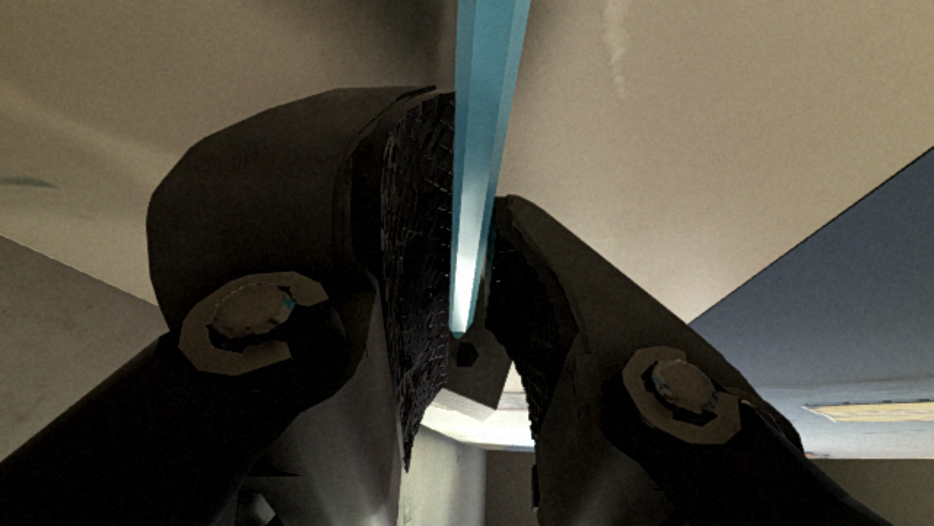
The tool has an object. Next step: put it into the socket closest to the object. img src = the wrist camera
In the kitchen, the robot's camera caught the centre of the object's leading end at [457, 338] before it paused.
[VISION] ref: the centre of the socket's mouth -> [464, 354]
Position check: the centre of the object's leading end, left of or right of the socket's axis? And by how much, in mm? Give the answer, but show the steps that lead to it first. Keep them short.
Leading end at [457, 338], socket at [464, 354]
Gap along the axis ≈ 2.6 mm
Pushed straight in, it lands at [456, 340]
Its miss has a component of 8.1 px left
Scale that way ≈ 3.03 px/mm
Offset = 8.1 / 3.03 = 2.7 mm
=> Left, 2.7 mm
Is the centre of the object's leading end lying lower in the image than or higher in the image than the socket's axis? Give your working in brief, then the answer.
Leading end at [457, 338], socket at [464, 354]
Gap along the axis ≈ 2.6 mm
Pushed straight in, it lands at [456, 340]
Its miss has a component of 14.2 px up in the image
Scale that way ≈ 3.02 px/mm
Offset = 14.2 / 3.02 = 4.7 mm
=> Higher
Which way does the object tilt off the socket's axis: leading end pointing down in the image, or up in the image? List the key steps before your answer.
Leading end at [457, 338]
50 mm back along its center line: [466, 253]
If it were straight, that would be at [462, 275]
The difference has a component of 23.3 px up in the image
At about 4.19 px/mm, that's 23.3 / 4.19 = 5.6 mm
Its tail end leans asin(5.6 / 50) = 6° that way, so its leading end points down in the image
=> Down
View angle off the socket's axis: 13 degrees
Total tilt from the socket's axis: 6 degrees
